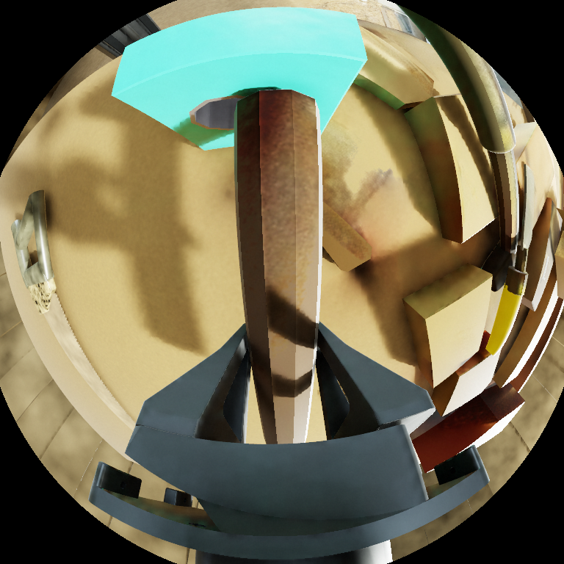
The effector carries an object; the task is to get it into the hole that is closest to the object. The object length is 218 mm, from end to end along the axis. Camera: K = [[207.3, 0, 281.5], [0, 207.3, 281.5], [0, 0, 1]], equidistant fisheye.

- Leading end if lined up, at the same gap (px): (231, 122)
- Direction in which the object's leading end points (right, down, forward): [-0.02, -0.94, -0.34]
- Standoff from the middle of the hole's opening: 3.8 mm
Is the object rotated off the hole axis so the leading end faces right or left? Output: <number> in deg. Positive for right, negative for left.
0
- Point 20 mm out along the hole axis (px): (231, 151)
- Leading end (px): (276, 108)
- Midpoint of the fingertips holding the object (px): (282, 330)
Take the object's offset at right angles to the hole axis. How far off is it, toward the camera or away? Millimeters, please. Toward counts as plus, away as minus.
+14.1 mm
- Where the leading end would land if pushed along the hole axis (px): (276, 101)
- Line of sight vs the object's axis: 62°
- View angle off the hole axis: 64°
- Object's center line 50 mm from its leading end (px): (279, 219)
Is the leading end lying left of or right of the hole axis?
Right
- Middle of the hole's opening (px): (231, 115)
